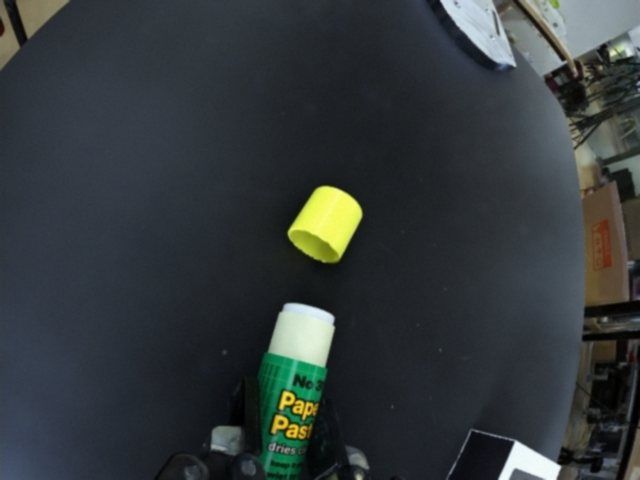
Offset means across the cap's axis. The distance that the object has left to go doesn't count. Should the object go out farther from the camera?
Yes

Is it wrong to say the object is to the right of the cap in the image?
No

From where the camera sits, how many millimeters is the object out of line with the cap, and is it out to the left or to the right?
14.1 mm, to the right

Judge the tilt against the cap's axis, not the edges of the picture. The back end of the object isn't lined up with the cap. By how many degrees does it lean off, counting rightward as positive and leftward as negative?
+14°

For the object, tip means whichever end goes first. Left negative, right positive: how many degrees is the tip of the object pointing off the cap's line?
-14°

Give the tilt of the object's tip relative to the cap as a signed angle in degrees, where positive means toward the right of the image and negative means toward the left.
-14°
